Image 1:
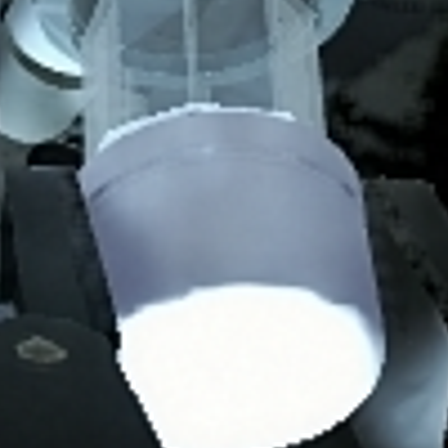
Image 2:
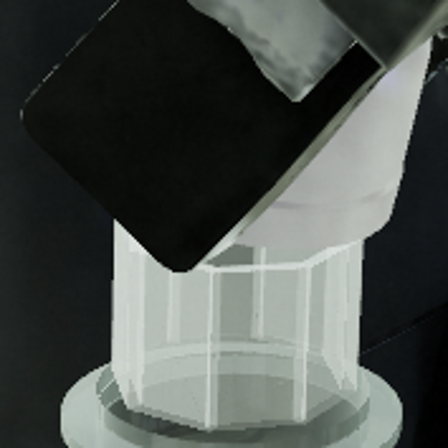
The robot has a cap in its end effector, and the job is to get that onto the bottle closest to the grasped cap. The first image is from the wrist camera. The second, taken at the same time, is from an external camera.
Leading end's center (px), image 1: [209, 212]
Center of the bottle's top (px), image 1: [204, 166]
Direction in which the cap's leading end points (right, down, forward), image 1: [0.01, -0.78, 0.63]
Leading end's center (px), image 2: [243, 176]
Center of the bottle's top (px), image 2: [239, 226]
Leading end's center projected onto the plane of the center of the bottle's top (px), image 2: [242, 227]
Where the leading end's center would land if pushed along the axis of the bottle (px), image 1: [206, 164]
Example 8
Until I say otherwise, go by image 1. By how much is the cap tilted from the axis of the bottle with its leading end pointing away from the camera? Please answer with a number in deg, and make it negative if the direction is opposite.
11.7
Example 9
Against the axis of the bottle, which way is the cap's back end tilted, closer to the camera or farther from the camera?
Closer
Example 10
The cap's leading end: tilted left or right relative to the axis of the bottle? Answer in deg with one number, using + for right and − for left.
-2.6
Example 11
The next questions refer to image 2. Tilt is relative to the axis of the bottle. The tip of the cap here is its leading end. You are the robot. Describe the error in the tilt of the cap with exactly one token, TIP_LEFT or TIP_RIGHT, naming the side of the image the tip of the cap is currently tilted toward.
TIP_LEFT
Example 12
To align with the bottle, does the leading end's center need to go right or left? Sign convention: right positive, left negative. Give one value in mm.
0
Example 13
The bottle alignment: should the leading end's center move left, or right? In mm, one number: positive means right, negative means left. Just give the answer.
0
